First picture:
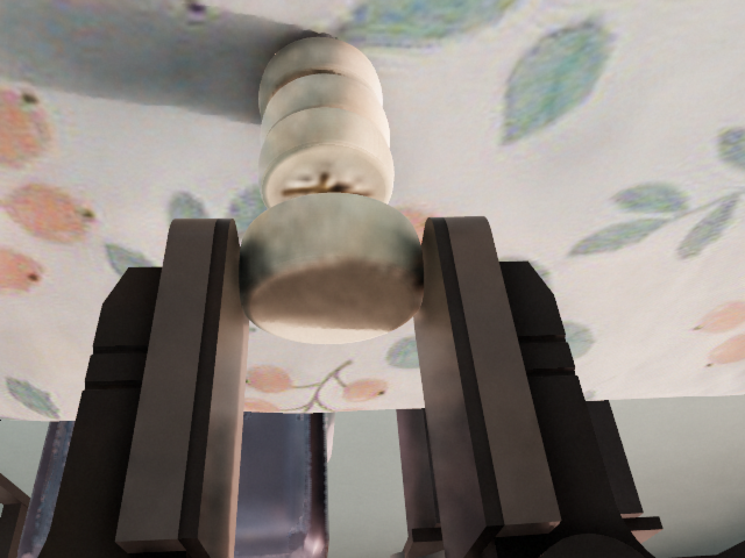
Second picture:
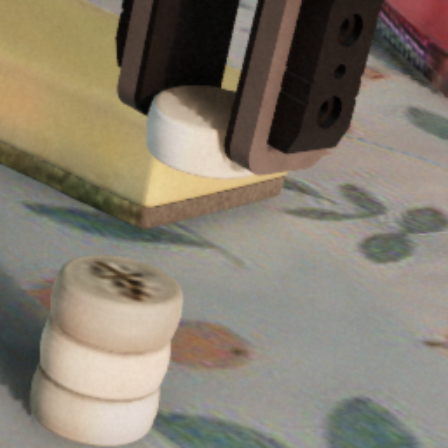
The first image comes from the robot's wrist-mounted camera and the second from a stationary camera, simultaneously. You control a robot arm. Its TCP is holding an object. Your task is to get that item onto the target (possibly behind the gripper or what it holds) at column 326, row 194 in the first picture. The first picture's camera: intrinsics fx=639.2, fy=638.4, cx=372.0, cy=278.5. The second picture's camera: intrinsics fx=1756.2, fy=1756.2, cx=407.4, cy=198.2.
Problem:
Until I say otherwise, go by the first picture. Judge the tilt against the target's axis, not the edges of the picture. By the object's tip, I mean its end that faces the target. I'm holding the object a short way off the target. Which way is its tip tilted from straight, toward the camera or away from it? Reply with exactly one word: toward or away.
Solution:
toward

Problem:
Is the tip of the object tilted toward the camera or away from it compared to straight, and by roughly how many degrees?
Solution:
Toward the camera, 5°

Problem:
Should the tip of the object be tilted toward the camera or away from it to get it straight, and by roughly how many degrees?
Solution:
Away from the camera, 5°

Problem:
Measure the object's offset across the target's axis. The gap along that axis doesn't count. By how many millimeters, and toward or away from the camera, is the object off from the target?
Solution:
15.7 mm toward the camera.

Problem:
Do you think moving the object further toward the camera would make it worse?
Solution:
Yes
